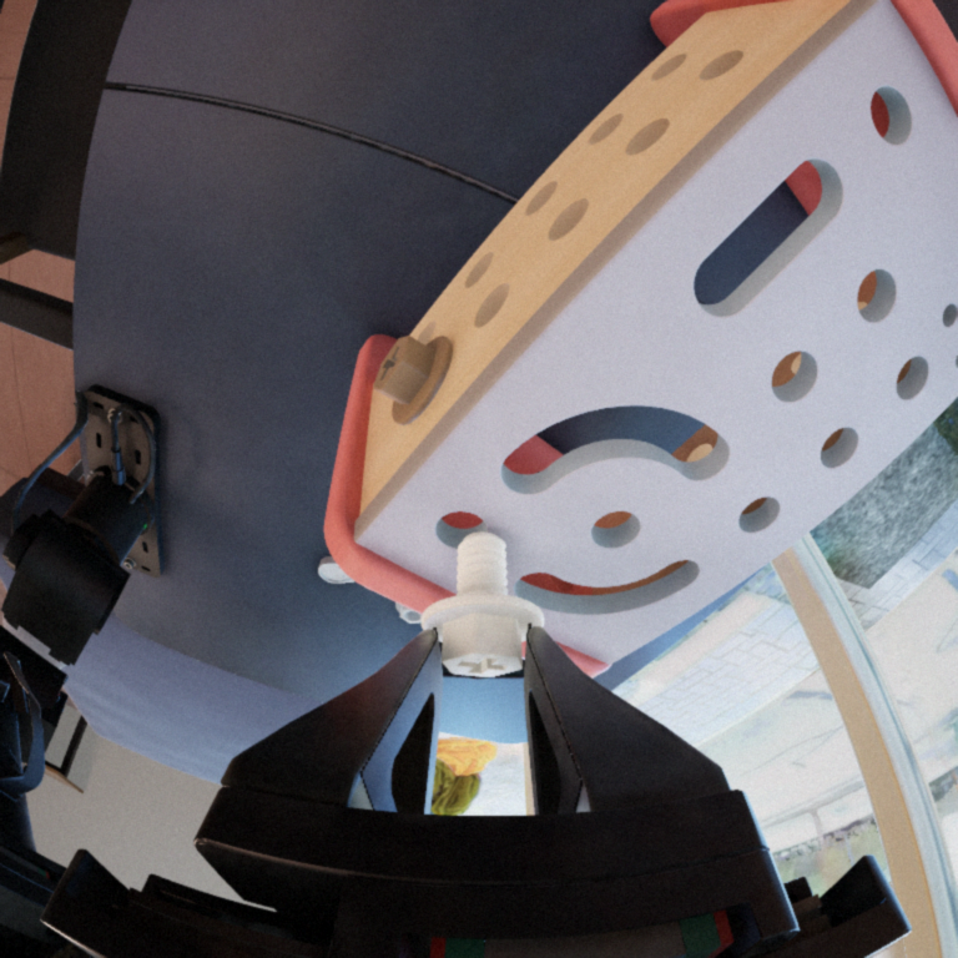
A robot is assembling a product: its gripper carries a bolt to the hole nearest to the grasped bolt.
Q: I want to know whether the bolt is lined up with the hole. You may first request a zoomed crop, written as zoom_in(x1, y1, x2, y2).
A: zoom_in(370, 490, 610, 730)
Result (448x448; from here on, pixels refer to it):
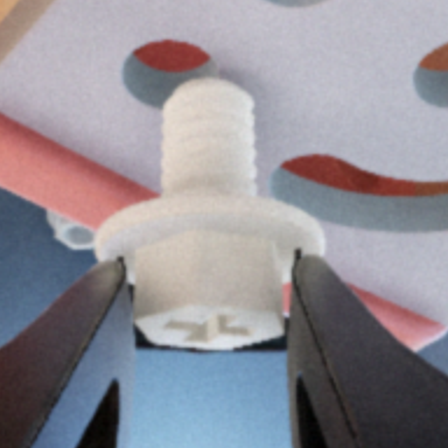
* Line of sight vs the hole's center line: 44°

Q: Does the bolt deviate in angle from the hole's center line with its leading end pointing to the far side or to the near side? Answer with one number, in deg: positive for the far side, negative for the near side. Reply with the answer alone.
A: -12
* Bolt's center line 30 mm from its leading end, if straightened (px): (209, 252)
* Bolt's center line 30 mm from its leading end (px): (212, 273)
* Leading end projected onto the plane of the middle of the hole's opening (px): (210, 84)
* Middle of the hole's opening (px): (170, 76)
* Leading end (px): (210, 96)
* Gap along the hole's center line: 2.6 mm
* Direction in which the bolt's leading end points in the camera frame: [-0.01, -0.77, 0.64]

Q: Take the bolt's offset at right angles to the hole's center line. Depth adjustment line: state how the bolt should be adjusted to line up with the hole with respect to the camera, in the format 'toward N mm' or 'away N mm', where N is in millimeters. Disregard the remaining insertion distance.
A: toward 1.6 mm

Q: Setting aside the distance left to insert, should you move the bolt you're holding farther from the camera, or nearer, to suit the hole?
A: Nearer
